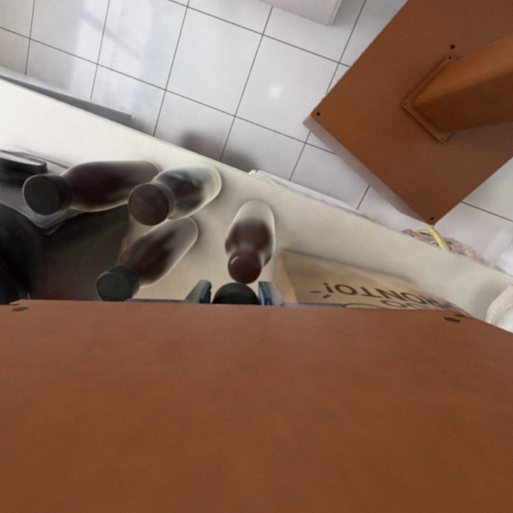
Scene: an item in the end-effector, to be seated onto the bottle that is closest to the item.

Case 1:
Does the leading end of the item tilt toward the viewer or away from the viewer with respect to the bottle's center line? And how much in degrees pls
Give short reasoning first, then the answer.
If it were straight, the item would be seen about 32° from end-on
It's seen about 31° from end-on
Its tail end leans 32 - 31 = 1° toward the viewer, so its leading end points away from the viewer
Final answer: 1° away
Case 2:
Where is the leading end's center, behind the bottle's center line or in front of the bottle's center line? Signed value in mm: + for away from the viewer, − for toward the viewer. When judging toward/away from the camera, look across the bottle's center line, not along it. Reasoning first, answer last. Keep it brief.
Leading end at (235, 303), bottle at (243, 271)
Gap along the axis ≈ 21.2 mm
Pushed straight on, it lands at (239, 288)
Its miss has a component of 17.6 px away from the viewer
Scale that way ≈ 1.21 px/mm
Offset = 17.6 / 1.21 = 14.5 mm
Final answer: 14.5
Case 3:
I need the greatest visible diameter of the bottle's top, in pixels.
29
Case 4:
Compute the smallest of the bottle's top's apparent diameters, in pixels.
26
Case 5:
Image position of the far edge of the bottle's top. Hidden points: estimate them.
(241, 283)
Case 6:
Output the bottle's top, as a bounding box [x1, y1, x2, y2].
[229, 257, 258, 283]
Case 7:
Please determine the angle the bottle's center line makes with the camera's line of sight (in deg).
25
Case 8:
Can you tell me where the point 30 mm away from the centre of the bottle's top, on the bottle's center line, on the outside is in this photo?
(239, 290)
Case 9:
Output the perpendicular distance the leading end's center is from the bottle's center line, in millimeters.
14.6
